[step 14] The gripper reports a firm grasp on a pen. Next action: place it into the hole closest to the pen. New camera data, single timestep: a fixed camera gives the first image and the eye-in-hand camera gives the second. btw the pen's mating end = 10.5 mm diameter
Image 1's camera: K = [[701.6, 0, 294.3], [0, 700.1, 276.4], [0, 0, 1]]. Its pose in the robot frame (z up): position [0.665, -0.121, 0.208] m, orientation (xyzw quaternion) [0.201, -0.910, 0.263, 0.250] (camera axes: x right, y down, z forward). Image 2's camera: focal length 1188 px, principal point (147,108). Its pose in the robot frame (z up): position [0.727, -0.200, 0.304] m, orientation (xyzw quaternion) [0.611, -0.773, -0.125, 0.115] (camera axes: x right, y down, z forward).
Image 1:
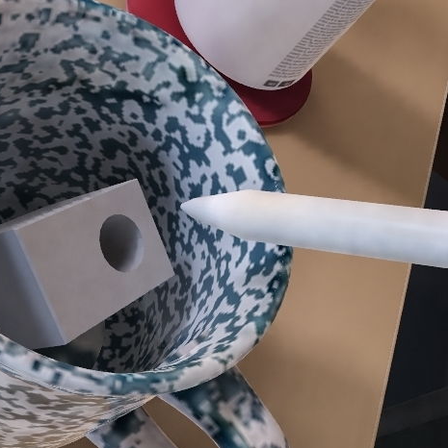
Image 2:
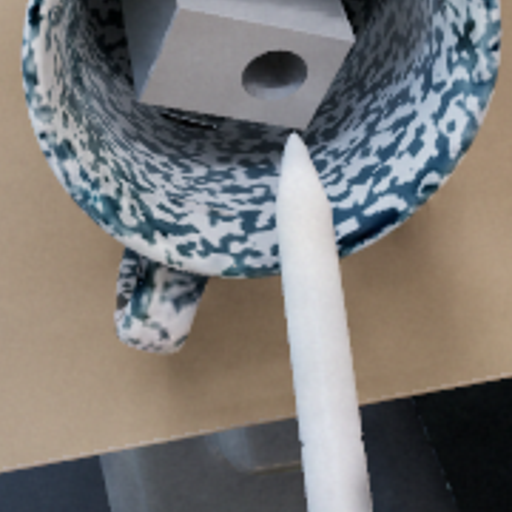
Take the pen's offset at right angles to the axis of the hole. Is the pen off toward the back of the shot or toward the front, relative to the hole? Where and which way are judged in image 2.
Toward the front
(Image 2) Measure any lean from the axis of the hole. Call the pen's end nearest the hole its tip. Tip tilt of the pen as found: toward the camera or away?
As found, the tip is tilted 18° toward the camera.
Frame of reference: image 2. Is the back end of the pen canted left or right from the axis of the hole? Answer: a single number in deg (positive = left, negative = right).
8
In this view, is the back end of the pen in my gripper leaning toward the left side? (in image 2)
Yes
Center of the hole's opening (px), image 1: (122,243)
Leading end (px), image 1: (182,206)
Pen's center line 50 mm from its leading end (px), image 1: (407,234)
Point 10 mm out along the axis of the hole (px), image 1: (152,236)
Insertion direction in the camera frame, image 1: [-0.83, 0.14, 0.53]
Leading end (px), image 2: (293,134)
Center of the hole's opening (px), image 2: (274,75)
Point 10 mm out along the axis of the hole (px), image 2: (283,107)
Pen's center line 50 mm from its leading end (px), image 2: (325,388)
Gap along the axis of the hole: 24.3 mm
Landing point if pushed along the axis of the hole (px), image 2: (269,54)
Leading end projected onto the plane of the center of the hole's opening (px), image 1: (104,227)
